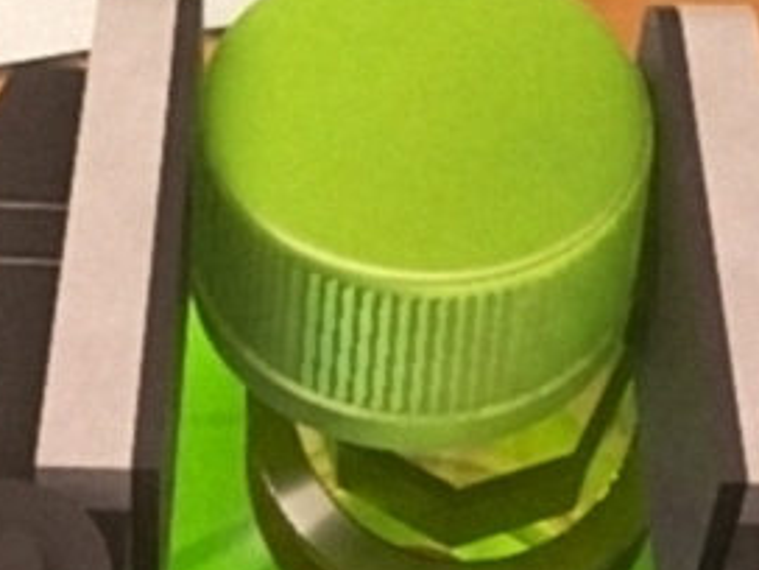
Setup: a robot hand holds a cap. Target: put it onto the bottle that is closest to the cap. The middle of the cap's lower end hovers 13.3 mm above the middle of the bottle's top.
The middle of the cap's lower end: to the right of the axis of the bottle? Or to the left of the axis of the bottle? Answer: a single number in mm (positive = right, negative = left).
-4.9

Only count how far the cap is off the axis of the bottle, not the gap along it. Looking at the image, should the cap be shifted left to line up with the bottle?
No

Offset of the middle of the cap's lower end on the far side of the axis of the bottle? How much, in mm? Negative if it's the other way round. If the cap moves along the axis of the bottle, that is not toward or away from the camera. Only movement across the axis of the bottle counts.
0.2

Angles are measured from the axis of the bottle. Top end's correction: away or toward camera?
toward

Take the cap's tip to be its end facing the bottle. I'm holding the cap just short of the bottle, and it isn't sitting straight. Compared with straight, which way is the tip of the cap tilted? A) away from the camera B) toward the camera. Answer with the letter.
B
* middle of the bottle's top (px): (473, 332)
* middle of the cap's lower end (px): (411, 259)
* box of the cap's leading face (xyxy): [188, 93, 633, 451]
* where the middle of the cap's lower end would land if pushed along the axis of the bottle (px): (406, 320)
